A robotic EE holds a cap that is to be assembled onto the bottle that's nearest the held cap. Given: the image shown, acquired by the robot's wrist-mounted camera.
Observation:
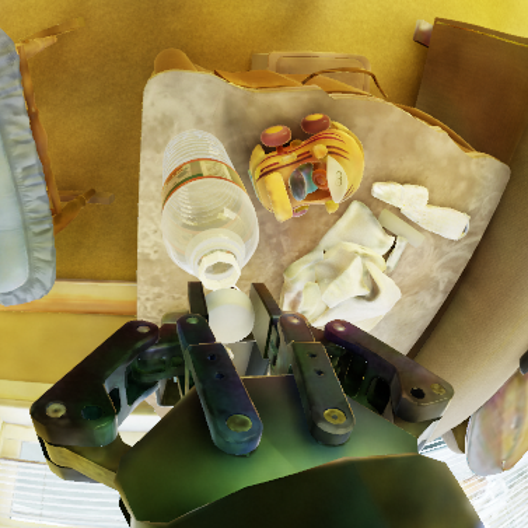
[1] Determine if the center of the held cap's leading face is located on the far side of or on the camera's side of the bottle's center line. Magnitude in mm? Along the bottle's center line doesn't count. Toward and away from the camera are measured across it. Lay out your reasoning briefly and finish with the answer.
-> Leading end at [224, 310], bottle at [220, 275]
Gap along the axis ≈ 23.1 mm
Pushed straight on, it lands at [219, 281]
Its miss has a component of 5.1 px away from the camera
Scale that way ≈ 1.38 px/mm
Offset = 5.1 / 1.38 = 3.7 mm
Final answer: Far side, 3.7 mm

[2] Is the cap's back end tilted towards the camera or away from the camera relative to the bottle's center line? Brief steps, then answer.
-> Leading end at [224, 310]
10 mm back along its center line: [227, 323]
If it were straight, that would be at [227, 325]
The difference has a component of 1.8 px towards the camera
At about 1.37 px/mm, that's 1.8 / 1.37 = 1.3 mm
Its back end leans asin(1.3 / 10) = 7° that way, so its leading end points away from the camera
Final answer: Towards

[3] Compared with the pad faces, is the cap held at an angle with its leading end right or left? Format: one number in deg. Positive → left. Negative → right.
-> -1
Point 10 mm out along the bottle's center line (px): [222, 287]
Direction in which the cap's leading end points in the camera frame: [-0.02, -0.57, 0.82]
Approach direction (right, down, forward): [-0.04, -0.67, 0.74]
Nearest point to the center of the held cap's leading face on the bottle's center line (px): [226, 305]
